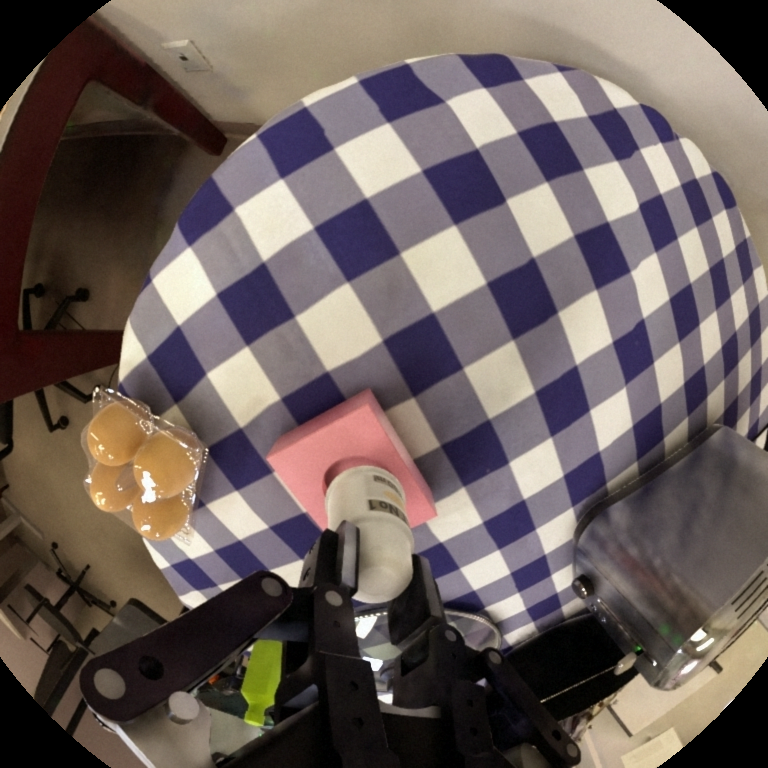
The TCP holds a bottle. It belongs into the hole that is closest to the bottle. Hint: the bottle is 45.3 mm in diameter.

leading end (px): (365, 502)
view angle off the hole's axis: 34°
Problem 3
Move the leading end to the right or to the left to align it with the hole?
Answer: left
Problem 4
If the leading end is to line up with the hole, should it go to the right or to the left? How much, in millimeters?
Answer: left, 5 mm
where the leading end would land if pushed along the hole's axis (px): (366, 480)
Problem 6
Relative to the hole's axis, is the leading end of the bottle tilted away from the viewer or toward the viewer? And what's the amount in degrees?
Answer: away, 11°
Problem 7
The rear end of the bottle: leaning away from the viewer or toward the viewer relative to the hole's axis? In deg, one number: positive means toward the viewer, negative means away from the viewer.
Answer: 11
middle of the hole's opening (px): (358, 487)
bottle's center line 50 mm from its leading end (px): (372, 551)
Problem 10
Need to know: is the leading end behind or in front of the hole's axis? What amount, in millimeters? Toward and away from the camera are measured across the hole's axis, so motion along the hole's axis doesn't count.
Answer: in front, 6 mm
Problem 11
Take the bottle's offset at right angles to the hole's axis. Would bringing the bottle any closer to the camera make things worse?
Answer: Yes
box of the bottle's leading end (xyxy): [325, 465, 404, 535]
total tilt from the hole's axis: 11°
